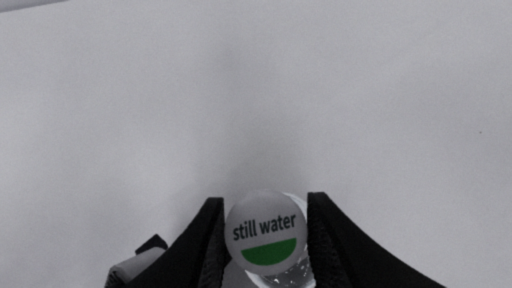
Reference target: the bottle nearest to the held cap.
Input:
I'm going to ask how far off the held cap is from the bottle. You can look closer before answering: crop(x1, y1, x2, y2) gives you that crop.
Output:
crop(160, 108, 340, 288)
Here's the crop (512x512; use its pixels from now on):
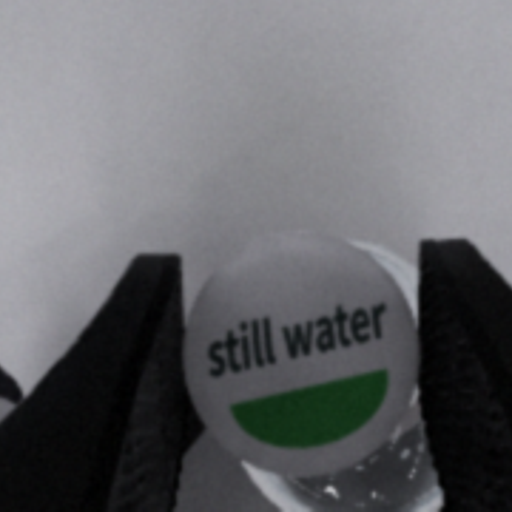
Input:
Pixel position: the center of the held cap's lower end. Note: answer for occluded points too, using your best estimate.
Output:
(298, 343)
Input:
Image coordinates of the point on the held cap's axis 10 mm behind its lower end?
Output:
(301, 351)
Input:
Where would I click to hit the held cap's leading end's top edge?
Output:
(298, 231)
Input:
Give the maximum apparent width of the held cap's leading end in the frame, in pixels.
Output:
229 px
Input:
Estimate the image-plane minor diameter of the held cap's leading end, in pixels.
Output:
221 px
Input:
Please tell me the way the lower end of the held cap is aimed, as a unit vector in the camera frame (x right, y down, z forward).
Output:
[0.00, 0.16, 0.99]
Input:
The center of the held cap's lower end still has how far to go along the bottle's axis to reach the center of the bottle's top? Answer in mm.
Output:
Can't tell exactly from nearly end-on: about 0 to 7 mm. A look from the side would settle it.
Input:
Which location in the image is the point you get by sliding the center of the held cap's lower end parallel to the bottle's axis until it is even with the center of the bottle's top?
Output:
(301, 349)
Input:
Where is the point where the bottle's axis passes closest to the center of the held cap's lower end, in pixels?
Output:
(346, 313)
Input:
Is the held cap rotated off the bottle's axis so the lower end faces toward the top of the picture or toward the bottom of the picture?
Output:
Up
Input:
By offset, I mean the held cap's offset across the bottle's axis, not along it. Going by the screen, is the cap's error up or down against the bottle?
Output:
The error is down on the screen.
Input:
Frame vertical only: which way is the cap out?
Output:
Toward the bottom
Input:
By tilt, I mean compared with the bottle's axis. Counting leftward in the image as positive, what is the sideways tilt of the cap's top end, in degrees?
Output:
-5.4°
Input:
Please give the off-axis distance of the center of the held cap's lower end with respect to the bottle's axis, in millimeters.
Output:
8.0 mm
